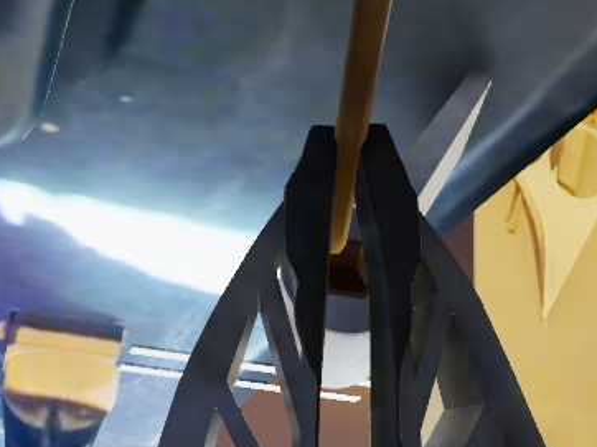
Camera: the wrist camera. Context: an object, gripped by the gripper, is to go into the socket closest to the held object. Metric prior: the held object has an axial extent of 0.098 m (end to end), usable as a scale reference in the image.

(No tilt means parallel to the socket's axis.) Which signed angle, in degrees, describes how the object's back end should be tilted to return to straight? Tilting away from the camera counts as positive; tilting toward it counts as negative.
-7°
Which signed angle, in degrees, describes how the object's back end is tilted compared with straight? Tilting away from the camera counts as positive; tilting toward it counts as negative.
+7°
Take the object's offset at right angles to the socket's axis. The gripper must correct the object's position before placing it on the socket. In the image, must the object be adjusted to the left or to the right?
To the right
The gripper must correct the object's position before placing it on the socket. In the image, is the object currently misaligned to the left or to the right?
To the left
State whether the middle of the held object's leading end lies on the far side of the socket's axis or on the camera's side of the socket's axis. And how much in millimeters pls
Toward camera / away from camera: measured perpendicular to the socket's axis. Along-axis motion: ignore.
0.4 mm to the far side
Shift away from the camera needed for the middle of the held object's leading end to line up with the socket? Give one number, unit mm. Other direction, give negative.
-0.4
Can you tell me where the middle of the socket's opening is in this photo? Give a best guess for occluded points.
(346, 266)
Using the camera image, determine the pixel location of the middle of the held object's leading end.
(332, 242)
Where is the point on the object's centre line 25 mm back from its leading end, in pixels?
(346, 157)
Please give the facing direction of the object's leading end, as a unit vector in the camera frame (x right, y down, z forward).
[-0.07, 0.69, 0.72]
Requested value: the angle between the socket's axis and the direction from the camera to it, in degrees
23
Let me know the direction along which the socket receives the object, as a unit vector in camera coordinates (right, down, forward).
[-0.05, 0.60, 0.80]
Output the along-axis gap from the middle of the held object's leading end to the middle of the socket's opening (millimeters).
8.0
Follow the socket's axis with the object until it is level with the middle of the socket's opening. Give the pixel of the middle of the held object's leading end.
(329, 260)
